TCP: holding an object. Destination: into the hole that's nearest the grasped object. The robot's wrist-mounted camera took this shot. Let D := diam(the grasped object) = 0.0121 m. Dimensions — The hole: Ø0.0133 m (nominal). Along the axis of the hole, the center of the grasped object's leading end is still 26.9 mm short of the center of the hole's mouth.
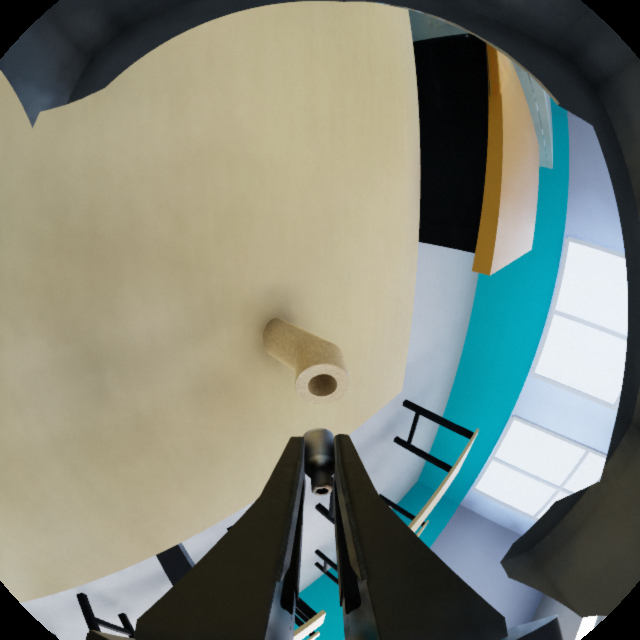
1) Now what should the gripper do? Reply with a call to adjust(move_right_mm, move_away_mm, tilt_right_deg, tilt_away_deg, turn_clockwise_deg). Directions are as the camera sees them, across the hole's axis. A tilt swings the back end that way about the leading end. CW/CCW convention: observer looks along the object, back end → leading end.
adjust(3.9, -1.8, 0, 1, 0)
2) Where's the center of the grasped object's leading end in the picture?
(317, 437)
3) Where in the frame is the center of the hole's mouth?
(322, 385)
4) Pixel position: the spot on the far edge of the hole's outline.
(323, 396)
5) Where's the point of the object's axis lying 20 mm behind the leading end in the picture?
(321, 482)
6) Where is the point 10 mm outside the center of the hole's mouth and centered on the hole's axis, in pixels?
(324, 401)
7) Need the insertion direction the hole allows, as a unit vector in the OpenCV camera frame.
[-0.07, -0.48, 0.87]
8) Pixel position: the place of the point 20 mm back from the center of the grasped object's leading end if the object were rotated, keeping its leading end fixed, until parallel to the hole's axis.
(321, 482)
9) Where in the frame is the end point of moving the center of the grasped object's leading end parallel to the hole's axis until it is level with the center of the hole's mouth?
(314, 389)
